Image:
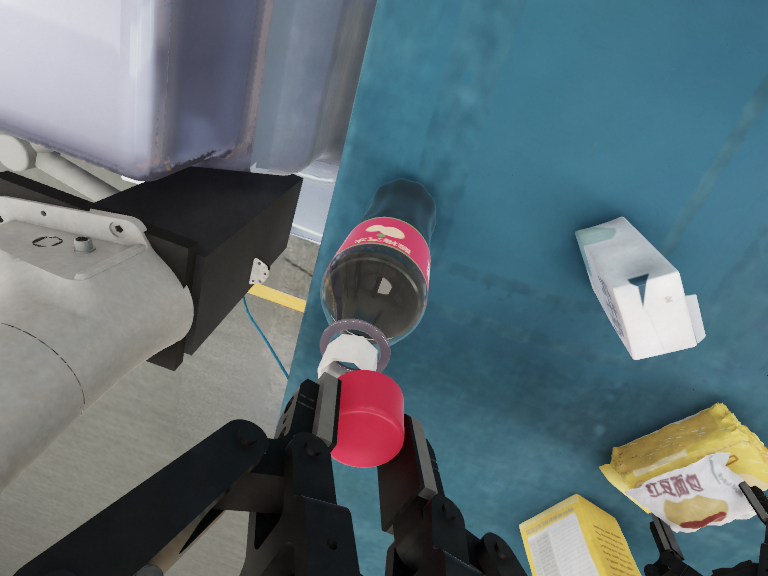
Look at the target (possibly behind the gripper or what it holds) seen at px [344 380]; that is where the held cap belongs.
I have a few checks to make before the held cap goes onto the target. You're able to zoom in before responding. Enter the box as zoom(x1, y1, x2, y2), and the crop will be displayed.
zoom(250, 300, 470, 520)
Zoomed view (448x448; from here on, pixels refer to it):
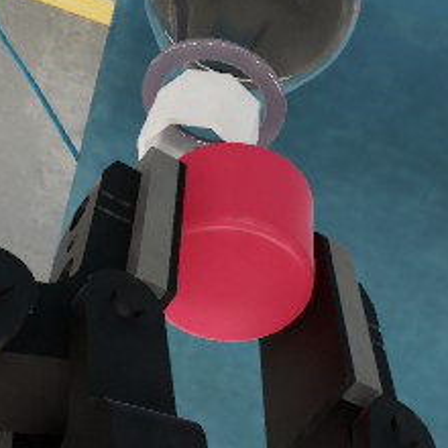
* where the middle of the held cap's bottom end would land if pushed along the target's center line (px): (247, 154)
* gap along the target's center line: 14.9 mm
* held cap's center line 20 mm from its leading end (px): (227, 285)
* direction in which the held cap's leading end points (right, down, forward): [0.03, -0.47, 0.88]
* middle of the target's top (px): (191, 163)
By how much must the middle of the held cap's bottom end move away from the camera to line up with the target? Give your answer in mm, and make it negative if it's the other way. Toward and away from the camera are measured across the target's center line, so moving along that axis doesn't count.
7.1
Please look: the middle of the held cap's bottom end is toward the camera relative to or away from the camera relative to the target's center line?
toward
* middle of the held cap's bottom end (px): (234, 204)
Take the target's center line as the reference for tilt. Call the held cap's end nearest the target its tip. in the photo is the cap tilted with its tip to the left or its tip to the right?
left
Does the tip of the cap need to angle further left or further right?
Further right
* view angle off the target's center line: 42.7°
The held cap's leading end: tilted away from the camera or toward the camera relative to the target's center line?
away
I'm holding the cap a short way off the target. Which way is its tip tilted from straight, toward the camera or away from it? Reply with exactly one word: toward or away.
away
